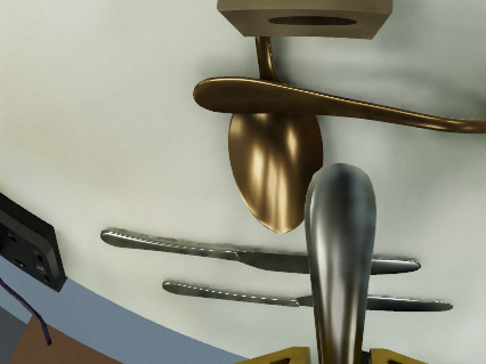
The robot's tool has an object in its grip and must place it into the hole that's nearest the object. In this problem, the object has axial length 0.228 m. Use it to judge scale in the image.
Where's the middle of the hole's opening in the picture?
[311, 20]
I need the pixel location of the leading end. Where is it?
[341, 162]
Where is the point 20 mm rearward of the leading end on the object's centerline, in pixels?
[339, 246]
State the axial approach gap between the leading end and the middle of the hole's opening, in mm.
32 mm
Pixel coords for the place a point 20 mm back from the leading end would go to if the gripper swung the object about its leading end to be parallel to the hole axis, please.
[339, 242]
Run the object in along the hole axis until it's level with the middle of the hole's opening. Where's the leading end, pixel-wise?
[347, 27]
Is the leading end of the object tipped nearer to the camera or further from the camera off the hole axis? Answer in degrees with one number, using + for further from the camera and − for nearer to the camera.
11
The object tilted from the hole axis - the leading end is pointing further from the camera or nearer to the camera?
Further
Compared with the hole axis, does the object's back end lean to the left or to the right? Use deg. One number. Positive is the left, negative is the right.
0
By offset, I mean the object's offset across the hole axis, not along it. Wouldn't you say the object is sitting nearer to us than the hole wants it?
No
